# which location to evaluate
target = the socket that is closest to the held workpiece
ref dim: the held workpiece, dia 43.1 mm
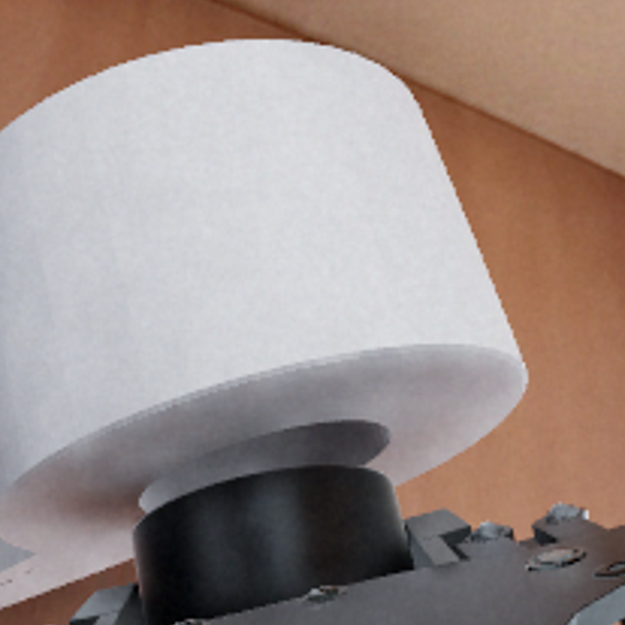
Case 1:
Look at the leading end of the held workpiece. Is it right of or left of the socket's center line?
Left

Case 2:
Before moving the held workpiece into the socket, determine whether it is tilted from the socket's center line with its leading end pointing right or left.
Right

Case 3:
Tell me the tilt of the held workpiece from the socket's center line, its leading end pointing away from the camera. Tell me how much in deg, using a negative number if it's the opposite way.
3.8

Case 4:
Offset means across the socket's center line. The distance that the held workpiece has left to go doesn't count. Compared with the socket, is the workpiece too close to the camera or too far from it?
Too close

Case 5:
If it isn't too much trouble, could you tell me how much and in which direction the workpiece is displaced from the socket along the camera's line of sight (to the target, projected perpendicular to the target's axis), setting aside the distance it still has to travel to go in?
5 mm toward the camera

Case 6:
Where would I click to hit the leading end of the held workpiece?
(262, 514)

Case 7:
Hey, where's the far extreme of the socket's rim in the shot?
(274, 502)

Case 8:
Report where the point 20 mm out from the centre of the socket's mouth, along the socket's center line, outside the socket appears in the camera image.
(299, 585)

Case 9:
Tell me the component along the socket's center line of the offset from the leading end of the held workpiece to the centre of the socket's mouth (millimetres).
8 mm

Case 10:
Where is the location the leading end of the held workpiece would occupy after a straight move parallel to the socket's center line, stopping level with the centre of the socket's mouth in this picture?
(250, 469)
